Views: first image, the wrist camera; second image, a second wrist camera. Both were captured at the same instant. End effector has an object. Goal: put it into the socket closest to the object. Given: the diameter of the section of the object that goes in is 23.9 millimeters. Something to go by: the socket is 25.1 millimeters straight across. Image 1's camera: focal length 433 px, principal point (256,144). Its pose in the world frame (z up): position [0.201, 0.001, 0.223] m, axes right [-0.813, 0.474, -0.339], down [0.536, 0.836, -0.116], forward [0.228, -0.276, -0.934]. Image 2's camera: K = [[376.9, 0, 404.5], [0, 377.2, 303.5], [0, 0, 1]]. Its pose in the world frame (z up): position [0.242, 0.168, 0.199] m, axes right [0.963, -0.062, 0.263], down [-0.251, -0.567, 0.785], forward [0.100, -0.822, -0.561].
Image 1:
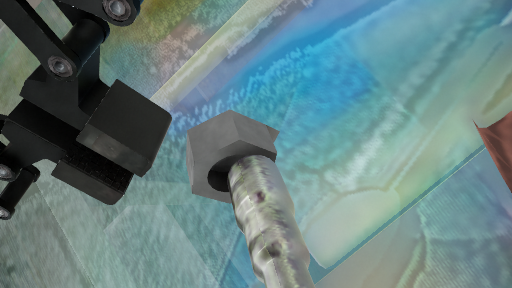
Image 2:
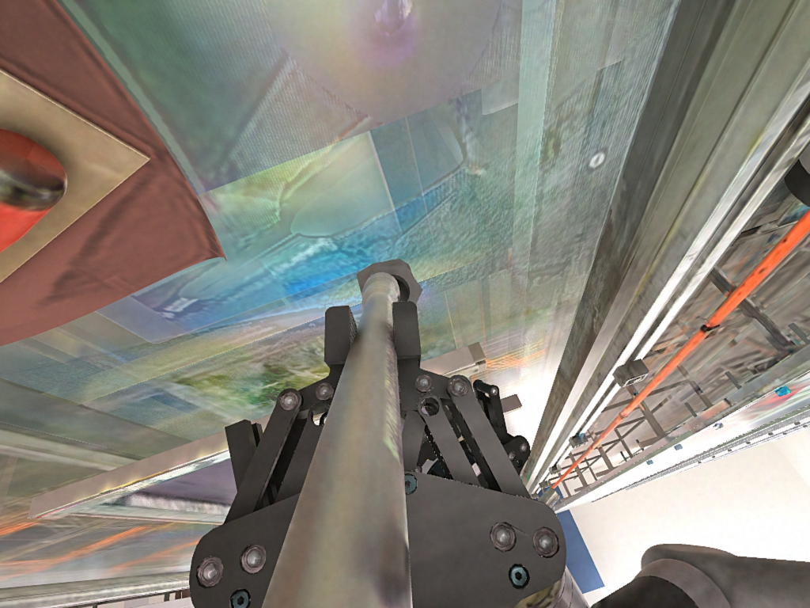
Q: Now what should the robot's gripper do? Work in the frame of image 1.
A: Swing the object's back end 18° farther from the camera, pivoting on its leading end. Shift the object 0.0076 m left. Then push it straight in.

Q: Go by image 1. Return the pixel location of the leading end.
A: (253,177)

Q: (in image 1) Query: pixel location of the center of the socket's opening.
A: (234,174)

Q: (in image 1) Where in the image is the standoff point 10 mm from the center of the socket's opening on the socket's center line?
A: (239,190)

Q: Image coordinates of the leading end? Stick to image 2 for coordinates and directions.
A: (381,289)

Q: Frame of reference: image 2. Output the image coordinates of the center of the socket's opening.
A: (392,291)

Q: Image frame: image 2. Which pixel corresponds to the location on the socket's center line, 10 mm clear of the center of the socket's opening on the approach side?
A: (392,289)

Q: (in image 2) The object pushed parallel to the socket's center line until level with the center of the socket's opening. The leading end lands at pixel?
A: (381,290)

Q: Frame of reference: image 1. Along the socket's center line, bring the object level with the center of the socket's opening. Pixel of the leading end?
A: (250,168)

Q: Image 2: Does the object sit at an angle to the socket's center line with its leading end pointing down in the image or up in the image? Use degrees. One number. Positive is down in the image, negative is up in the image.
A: -18

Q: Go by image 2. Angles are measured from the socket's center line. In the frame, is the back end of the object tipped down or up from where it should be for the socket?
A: down
